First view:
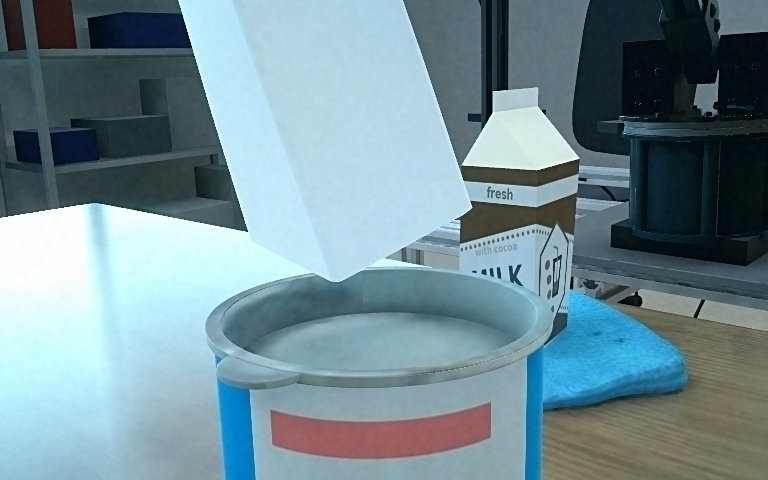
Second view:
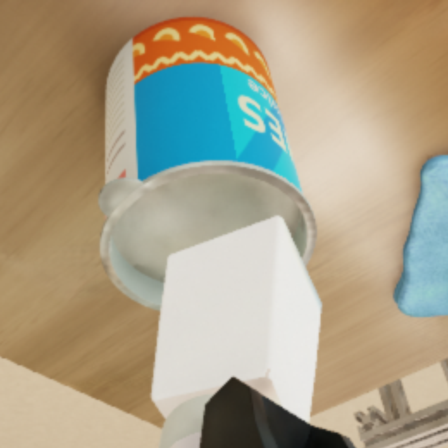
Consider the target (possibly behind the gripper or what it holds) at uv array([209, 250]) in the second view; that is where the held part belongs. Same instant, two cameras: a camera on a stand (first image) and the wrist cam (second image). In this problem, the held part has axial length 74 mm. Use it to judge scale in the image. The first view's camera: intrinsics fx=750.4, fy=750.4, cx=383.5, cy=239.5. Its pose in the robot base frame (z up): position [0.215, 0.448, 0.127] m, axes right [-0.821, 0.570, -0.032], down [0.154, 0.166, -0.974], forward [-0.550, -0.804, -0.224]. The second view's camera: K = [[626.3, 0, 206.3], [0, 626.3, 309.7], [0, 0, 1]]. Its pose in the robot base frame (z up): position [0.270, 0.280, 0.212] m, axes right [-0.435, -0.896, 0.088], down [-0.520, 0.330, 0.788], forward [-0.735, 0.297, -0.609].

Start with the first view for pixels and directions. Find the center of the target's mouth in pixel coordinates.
x=378, y=310

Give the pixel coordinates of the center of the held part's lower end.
x=355, y=227

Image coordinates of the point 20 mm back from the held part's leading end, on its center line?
x=326, y=135

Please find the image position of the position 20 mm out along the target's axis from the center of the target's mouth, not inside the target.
x=375, y=210

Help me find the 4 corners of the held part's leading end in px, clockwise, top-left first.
x=248, y=241, x=371, y=178, x=475, y=210, x=335, y=291

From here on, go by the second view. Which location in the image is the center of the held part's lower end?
x=242, y=279

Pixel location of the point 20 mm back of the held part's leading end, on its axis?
x=239, y=321

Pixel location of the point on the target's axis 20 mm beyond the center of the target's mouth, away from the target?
x=215, y=300

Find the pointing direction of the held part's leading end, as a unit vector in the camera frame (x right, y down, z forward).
[0.10, -0.60, 0.80]

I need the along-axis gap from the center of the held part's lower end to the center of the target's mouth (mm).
15 mm

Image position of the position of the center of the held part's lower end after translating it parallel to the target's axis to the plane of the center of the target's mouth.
x=236, y=241

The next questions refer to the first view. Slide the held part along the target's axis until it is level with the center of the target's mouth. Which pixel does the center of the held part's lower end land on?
x=358, y=298

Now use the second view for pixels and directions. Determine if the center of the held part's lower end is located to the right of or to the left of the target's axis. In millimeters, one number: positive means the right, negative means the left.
+9

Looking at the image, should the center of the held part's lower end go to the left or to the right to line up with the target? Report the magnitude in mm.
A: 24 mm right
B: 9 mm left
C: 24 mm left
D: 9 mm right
B

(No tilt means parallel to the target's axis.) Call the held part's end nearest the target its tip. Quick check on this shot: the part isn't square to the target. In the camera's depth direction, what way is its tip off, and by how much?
Away from the camera, 17°

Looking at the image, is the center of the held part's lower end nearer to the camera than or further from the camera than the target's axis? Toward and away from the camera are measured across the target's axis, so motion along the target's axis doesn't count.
nearer

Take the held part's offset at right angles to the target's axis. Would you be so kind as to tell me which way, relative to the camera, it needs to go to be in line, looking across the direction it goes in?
Away from the camera

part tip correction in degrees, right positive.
-9

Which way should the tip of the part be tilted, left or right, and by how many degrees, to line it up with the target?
Left, 9 degrees
